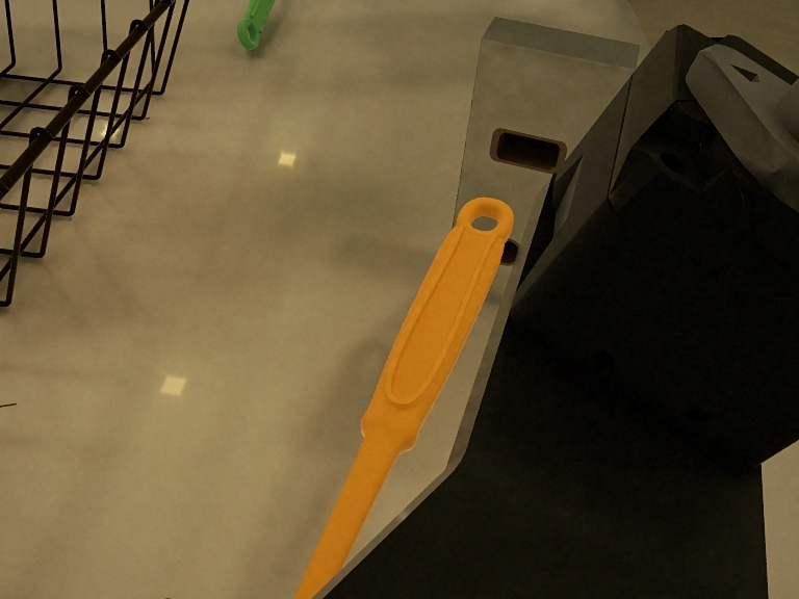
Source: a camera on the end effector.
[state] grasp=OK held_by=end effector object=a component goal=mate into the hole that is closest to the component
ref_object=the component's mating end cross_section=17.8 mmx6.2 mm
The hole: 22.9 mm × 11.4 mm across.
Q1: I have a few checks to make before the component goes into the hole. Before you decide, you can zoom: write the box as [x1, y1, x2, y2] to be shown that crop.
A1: [420, 80, 660, 320]
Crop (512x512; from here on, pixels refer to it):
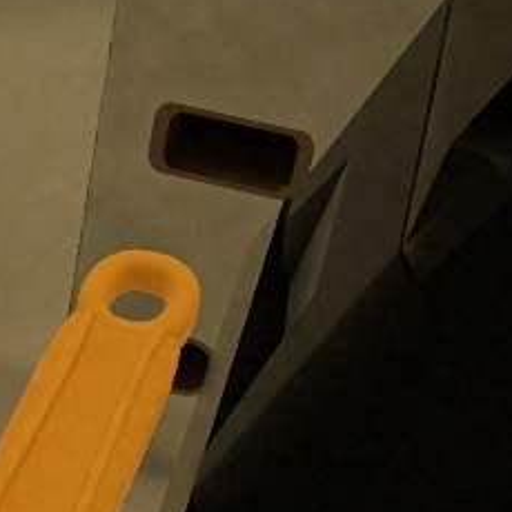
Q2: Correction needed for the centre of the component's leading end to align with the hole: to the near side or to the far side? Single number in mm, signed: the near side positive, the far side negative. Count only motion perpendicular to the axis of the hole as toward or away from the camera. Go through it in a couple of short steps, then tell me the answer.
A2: Leading end at (157, 264), hole at (229, 152)
Gap along the axis ≈ 39.0 mm
Pushed straight in, it lands at (203, 151)
Its miss has a component of 8.2 px to the far side
Scale that way ≈ 5.12 px/mm
Offset = 8.2 / 5.12 = 1.6 mm
=> 1.6
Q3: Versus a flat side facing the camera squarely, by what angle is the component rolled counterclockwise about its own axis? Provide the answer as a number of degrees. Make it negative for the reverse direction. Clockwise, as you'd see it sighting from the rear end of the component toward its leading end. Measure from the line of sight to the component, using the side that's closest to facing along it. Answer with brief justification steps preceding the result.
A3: Across its leading end, its midline runs from (127, 257) to (187, 272)
Square to the camera, that would run from (128, 252) to (185, 277)
So it's rolled about 12° counterclockwise
=> 12
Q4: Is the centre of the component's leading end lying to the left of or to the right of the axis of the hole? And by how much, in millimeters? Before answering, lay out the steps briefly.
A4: Leading end at (157, 264), hole at (229, 152)
Gap along the axis ≈ 39.0 mm
Pushed straight in, it lands at (203, 151)
Its miss has a component of 24.8 px left
Scale that way ≈ 5.73 px/mm
Offset = 24.8 / 5.73 = 4.3 mm
=> left, 4.3 mm
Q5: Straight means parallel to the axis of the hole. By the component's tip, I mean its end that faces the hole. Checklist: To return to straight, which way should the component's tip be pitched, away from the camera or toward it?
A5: The tip should be pitched 2° away from the camera.
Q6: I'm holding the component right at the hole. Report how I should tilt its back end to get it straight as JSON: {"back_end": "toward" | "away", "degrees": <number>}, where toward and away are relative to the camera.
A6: {"back_end": "toward", "degrees": 2}
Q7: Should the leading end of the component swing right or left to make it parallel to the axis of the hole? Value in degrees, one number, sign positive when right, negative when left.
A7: -2
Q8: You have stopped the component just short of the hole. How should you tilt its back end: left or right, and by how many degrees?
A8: Right, 2°
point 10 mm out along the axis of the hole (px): (219, 179)
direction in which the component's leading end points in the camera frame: [0.33, -0.62, 0.71]
